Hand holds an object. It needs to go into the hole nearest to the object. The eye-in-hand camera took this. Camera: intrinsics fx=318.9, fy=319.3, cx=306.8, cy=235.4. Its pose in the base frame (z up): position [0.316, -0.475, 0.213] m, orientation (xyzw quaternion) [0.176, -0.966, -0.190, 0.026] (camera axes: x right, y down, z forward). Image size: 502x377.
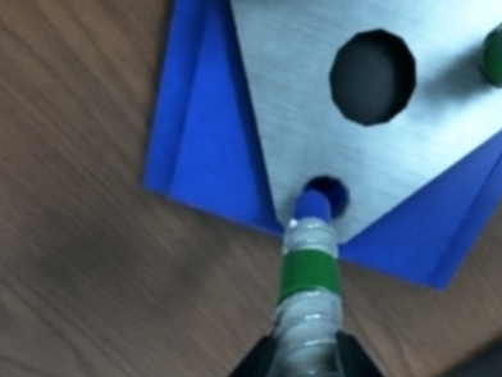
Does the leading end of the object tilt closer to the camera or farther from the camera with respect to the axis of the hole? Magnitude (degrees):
19° closer
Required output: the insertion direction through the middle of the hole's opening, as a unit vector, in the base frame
[0.00, 0.00, -1.00]
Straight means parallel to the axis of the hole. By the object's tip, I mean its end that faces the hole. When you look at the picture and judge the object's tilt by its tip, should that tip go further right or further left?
The tip should go further left.
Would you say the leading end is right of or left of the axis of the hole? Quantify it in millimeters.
5.8 mm left
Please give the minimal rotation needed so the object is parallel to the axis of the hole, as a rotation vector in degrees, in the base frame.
[18, 6, 0]
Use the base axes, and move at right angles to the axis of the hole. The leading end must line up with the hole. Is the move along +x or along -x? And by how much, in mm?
5.5 mm -x
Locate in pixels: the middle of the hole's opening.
(324, 199)
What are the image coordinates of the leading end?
(311, 202)
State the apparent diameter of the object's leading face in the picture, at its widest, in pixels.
32
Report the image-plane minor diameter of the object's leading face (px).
26
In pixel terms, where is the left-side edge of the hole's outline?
(299, 201)
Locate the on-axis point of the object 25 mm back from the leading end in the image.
(310, 241)
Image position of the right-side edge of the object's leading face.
(327, 202)
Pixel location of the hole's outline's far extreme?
(325, 223)
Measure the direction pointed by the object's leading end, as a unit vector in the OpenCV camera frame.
[0.03, -0.66, 0.75]
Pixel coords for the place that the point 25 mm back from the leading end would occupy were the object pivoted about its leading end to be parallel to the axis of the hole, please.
(311, 222)
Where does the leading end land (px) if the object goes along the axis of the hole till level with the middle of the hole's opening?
(311, 199)
